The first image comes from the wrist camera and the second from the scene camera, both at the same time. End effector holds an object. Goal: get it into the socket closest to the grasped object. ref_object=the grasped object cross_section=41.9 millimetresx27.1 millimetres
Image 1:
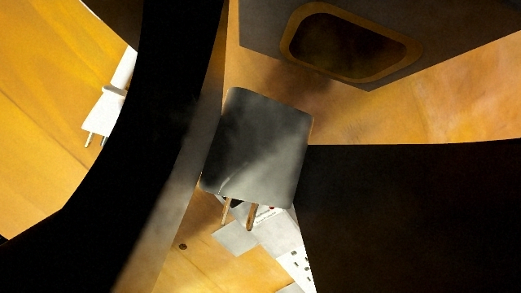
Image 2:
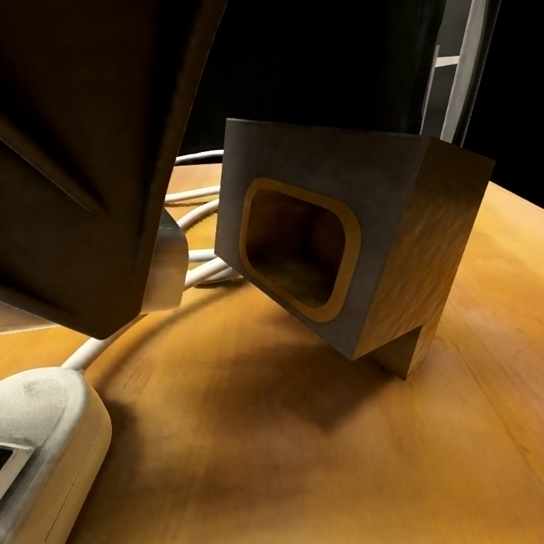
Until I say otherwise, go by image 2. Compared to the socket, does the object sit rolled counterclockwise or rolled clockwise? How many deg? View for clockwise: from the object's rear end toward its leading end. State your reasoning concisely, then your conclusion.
Across its leading end, its midline runs from [157, 282] to [167, 210]
Matched to the socket, that would run from [158, 285] to [165, 208]
So it's rolled about 8° clockwise
So: Clockwise, 8°

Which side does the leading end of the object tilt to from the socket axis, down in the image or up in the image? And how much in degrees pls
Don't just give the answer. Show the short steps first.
Leading end at [162, 248]
10 mm back along its center line: [129, 249]
If it were straight, that would be at [129, 251]
The difference has a component of 2.2 px up in the image
At about 3.24 px/mm, that's 2.2 / 3.24 = 0.7 mm
Its rear end leans asin(0.7 / 10) = 4° that way, so its leading end points down in the image
So: Down, 4°

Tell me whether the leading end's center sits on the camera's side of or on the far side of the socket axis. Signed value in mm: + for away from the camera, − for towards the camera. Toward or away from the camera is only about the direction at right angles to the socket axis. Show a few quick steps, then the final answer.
Image 2: leading end at [162, 248], socket at [285, 244]
Image 1: leading end at [268, 109], socket at [340, 53]
Let g be the gap along the axis, d the offset away from image 2's camera, and s the offset downward in image 2
s ≈ -1.7 mm
In image 2 it looks 41.1 mm out along the axis: 0.75 g + 0.66 d + 0.01 s = 41.1
In image 1 it looks -25.1 mm across the axis (right is positive): -1.0 d - 0.04 s = -25.1
Solving: g = 32.7 mm, d = 25.2 mm
So: +25.2

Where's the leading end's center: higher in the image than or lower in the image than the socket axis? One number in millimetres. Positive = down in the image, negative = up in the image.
-1.7

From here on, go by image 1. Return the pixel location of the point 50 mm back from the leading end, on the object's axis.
[239, 211]

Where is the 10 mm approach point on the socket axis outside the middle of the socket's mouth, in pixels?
[334, 74]

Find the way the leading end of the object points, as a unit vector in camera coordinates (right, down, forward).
[0.28, -0.96, 0.09]

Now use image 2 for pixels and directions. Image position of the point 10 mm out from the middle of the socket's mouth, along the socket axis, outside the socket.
[261, 246]

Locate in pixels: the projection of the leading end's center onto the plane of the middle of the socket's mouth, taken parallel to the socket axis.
[244, 242]

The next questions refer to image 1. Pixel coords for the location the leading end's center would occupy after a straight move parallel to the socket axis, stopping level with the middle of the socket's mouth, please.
[286, 45]

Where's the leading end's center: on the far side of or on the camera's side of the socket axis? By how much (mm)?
Far side, 1.4 mm

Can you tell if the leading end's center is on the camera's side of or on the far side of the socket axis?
Far side
